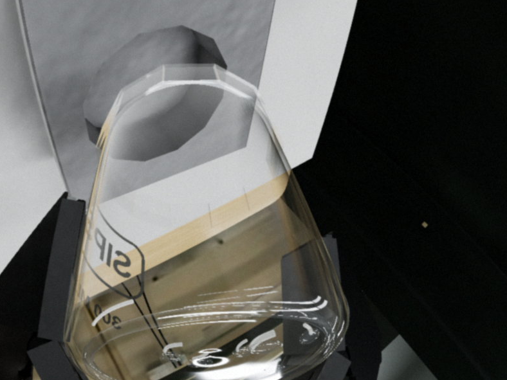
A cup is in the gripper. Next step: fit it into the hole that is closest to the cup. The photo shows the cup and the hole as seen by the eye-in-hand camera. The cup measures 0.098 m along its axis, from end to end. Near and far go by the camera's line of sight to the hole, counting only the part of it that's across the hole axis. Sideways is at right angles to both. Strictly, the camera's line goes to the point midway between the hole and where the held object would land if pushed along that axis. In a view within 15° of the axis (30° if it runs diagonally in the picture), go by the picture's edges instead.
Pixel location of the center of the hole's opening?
(160, 100)

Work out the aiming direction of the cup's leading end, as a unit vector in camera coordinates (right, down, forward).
[-0.08, -0.59, 0.81]

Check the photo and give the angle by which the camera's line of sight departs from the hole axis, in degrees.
43°

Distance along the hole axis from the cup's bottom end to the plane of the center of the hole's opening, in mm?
28.3 mm

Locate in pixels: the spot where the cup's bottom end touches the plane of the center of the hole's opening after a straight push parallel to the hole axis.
(160, 108)

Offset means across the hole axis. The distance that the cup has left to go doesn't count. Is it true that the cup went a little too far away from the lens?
Yes

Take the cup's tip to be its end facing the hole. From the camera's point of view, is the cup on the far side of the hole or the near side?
The far side

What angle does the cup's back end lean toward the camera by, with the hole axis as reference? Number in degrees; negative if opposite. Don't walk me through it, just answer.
+23

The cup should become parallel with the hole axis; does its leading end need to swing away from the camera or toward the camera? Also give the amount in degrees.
Toward, 23°

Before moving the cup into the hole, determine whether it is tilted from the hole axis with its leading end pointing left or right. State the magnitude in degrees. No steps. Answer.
Right, 18°

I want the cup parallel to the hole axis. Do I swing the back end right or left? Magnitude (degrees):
Right, 18°
